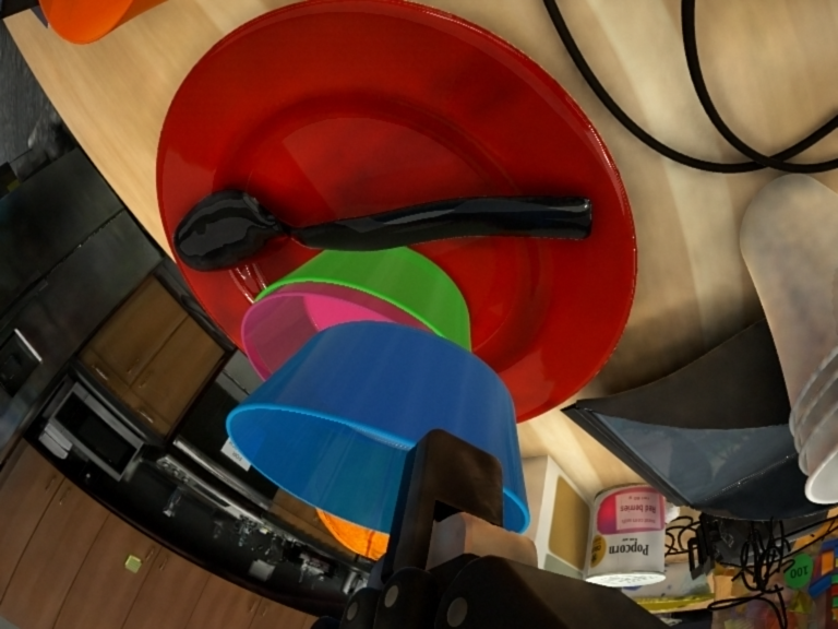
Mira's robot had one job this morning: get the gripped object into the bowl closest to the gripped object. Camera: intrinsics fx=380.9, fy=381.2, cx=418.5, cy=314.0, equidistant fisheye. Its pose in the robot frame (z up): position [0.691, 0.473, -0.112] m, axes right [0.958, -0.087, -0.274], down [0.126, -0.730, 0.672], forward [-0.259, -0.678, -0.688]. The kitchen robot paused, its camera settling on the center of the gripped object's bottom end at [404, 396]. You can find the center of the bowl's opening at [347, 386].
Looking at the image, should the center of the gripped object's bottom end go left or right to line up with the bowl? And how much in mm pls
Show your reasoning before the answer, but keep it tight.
Leading end at [404, 396], bowl at [347, 386]
Gap along the axis ≈ 3.3 mm
Pushed straight in, it lands at [406, 390]
Its miss has a component of 55.9 px right
Scale that way ≈ 2.17 px/mm
Offset = 55.9 / 2.17 = 25.8 mm
Answer: 25.8 mm left

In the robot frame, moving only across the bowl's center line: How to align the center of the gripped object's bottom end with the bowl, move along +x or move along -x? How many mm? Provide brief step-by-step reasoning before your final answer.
Move right ≈ -25.8 mm, along [0.92, -0.39, 0.00]
Move to the far side ≈ 17.9 mm, along [-0.39, -0.92, 0.00]
x: -25.8 × 0.92 + 17.9 × -0.39 = -30.7 mm
Answer: 30.7 mm -x

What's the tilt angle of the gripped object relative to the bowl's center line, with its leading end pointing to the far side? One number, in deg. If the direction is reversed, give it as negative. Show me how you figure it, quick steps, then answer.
If it were straight, the gripped object would be seen about 59° from end-on
It's seen about 58° from end-on
Its back end leans 59 - 58 = 1° to the near side, so its leading end points to the far side
Answer: 1

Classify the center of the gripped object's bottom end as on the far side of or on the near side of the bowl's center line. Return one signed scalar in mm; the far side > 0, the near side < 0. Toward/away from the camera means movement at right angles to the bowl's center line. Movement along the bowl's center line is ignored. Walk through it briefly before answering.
Leading end at [404, 396], bowl at [347, 386]
Gap along the axis ≈ 3.3 mm
Pushed straight in, it lands at [406, 390]
Its miss has a component of 19.6 px to the near side
Scale that way ≈ 1.1 px/mm
Offset = 19.6 / 1.1 = 17.8 mm
Answer: -17.8

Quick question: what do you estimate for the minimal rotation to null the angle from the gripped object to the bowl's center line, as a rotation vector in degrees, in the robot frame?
[0, -1, 0]

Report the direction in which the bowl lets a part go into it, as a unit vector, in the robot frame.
[0.00, 0.00, -1.00]

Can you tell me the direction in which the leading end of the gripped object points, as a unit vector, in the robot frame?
[-0.02, 0.00, -1.00]

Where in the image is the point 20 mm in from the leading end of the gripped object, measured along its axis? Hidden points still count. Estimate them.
[390, 435]

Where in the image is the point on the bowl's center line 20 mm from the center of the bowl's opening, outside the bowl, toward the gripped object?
[331, 420]

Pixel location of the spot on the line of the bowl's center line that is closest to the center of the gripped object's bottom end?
[345, 392]

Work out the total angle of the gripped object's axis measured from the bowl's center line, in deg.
1
